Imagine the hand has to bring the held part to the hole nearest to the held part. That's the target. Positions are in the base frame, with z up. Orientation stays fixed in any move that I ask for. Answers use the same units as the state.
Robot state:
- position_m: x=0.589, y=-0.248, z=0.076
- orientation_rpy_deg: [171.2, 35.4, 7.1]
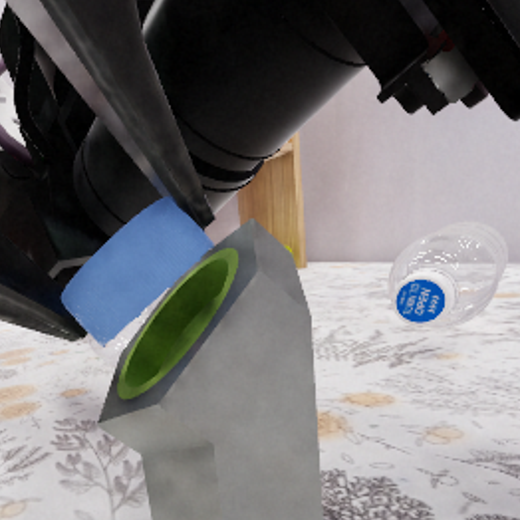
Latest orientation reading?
[171.2, 35.4, 7.1]
